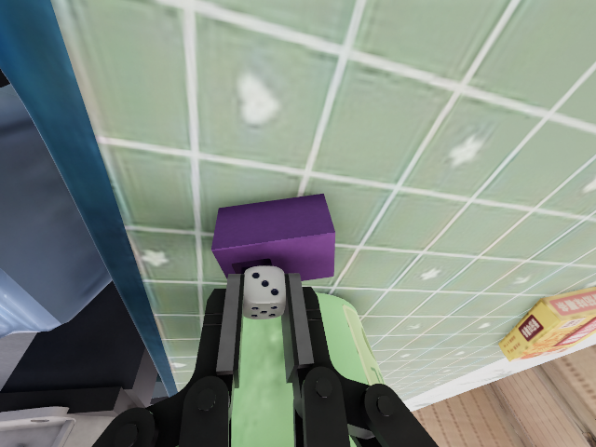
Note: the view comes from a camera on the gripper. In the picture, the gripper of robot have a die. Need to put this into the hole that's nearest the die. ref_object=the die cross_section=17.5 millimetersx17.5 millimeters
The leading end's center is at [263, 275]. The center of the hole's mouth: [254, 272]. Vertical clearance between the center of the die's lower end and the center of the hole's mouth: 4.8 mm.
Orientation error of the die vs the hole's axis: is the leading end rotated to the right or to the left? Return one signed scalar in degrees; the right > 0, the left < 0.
0
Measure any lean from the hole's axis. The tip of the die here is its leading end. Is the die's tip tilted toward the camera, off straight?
Yes.
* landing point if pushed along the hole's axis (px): [263, 266]
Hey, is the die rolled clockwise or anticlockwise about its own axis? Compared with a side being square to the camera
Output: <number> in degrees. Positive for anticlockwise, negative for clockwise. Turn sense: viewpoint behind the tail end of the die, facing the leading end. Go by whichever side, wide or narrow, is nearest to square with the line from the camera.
-4
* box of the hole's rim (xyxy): [230, 258, 276, 284]
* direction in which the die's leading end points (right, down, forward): [-0.10, -0.75, 0.65]
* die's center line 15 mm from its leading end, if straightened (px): [263, 305]
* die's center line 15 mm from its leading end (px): [264, 306]
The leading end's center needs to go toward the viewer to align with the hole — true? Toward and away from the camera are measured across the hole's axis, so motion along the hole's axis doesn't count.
no
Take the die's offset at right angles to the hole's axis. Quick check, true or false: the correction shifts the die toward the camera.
False
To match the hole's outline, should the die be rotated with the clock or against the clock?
against
